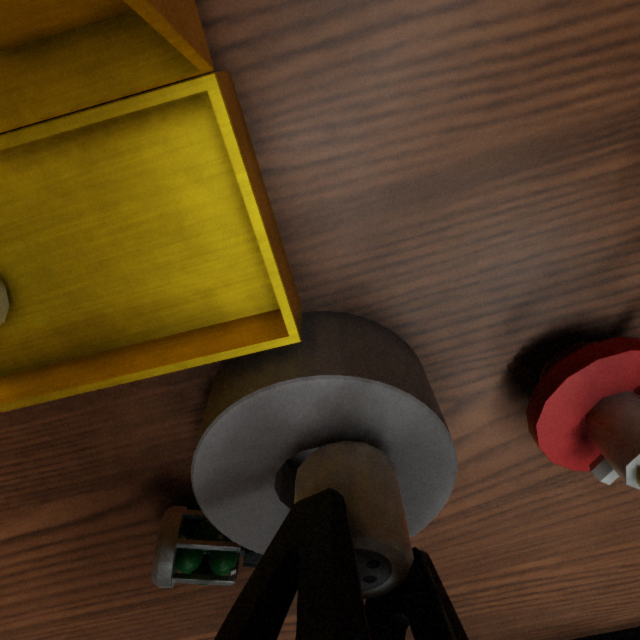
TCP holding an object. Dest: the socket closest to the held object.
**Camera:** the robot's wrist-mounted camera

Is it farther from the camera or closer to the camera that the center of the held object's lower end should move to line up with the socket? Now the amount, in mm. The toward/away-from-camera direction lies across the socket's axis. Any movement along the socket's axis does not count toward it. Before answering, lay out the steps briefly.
Leading end at (345,473), socket at (325,483)
Gap along the axis ≈ 3.5 mm
Pushed straight in, it lands at (344,464)
Its miss has a component of 17.8 px closer to the camera
Scale that way ≈ 2.26 px/mm
Offset = 17.8 / 2.26 = 7.9 mm
Final answer: 7.9 mm farther

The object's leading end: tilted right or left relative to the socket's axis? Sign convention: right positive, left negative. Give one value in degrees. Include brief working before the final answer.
Leading end at (345,473)
10 mm back along its center line: (348,501)
If it were straight, that would be at (349,500)
The difference has a component of 1.0 px left
At about 3.54 px/mm, that's 1.0 / 3.54 = 0.3 mm
Its tail end leans asin(0.3 / 10) = 2° that way, so its leading end points right
Final answer: 2

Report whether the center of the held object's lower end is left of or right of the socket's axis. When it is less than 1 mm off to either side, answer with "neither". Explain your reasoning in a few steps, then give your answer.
Leading end at (345,473), socket at (325,483)
Gap along the axis ≈ 3.5 mm
Pushed straight in, it lands at (344,464)
Its miss has a component of 21.1 px right
Scale that way ≈ 3.2 px/mm
Offset = 21.1 / 3.2 = 6.6 mm
Final answer: Right

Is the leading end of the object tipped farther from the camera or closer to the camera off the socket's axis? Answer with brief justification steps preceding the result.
If it were straight, the object would be seen about 48° from end-on
It's seen about 50° from end-on
Its tail end leans 50 - 48 = 2° farther from the camera, so its leading end points closer to the camera
Final answer: Closer

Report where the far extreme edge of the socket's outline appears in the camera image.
(328,517)

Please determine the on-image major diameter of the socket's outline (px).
101

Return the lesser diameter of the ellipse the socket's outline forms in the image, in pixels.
70

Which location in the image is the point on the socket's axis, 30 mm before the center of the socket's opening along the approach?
(331,576)
